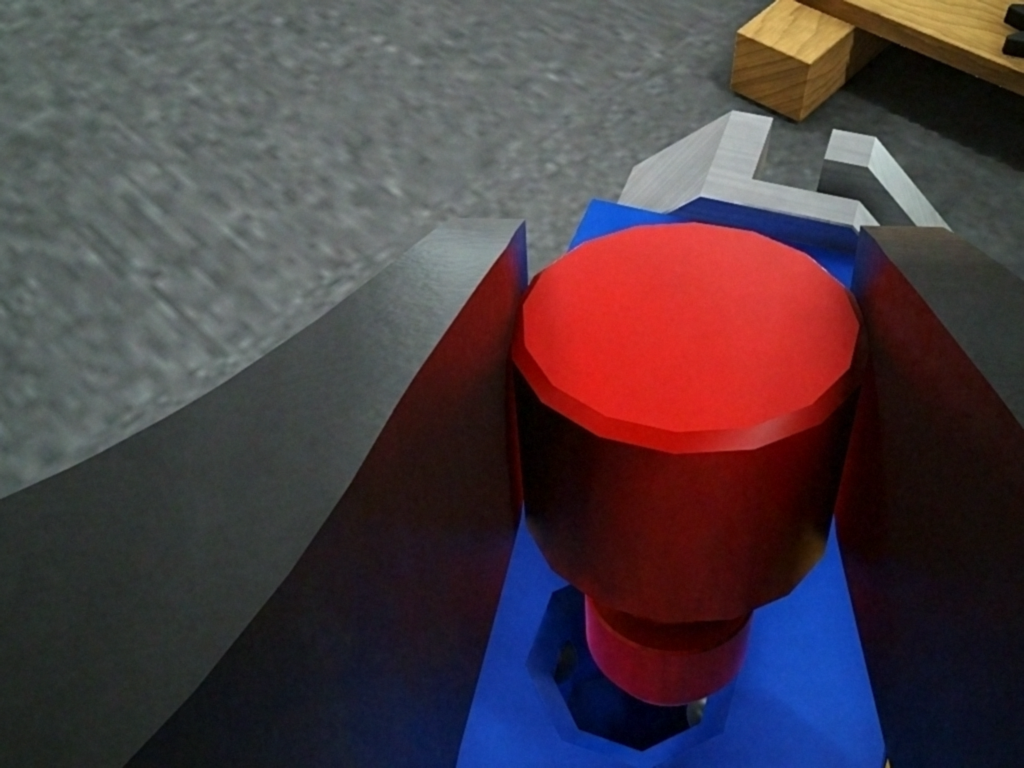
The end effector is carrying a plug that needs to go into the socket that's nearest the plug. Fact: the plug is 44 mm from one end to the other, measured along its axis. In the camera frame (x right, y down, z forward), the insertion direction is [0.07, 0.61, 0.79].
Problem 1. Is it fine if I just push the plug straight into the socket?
Not yet. Swing the plug's rear end 10° towards the camera, pivoting on its leading end. Shift the plug 3 mm left and 2 mm away from the camera. Then slide it straight in.
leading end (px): [665, 653]
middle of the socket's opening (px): [634, 659]
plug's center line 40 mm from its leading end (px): [684, 356]
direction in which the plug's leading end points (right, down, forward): [0.06, 0.74, 0.67]
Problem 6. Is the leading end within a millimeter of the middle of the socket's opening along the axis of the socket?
no
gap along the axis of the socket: 7 mm
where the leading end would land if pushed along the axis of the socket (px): [661, 680]
